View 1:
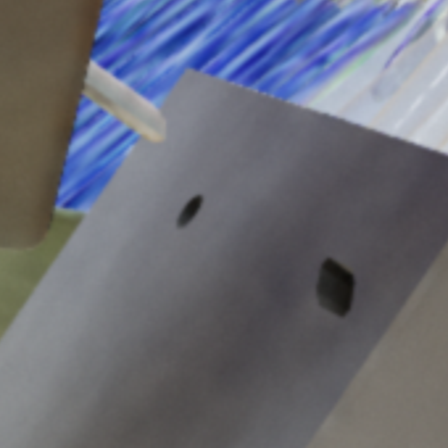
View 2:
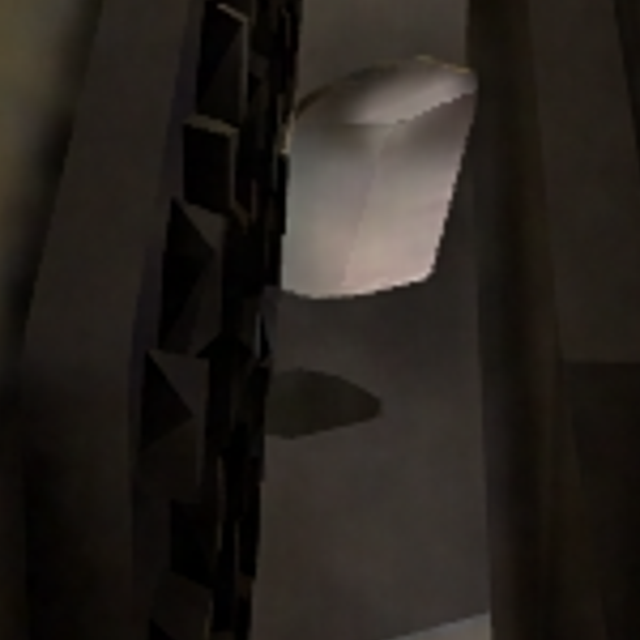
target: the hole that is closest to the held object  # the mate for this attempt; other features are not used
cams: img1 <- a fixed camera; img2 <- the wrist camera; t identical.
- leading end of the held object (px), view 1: (159, 129)
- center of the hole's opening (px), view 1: (335, 286)
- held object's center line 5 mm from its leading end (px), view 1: (98, 85)
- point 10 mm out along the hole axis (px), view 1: (219, 204)
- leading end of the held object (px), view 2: (340, 283)
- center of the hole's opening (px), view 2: (294, 403)
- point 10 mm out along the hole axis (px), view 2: (318, 310)
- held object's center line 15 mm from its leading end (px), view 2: (389, 99)
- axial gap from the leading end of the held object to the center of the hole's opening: 16 mm
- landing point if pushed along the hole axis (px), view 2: (299, 439)
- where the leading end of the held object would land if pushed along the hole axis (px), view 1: (350, 266)

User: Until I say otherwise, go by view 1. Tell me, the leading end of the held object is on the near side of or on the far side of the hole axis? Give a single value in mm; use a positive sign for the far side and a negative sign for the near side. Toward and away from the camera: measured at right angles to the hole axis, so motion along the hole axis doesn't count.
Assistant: 0

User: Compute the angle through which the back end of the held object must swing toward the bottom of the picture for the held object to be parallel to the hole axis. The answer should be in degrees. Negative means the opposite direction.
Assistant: 0

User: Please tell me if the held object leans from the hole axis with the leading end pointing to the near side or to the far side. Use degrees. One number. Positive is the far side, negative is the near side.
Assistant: 0
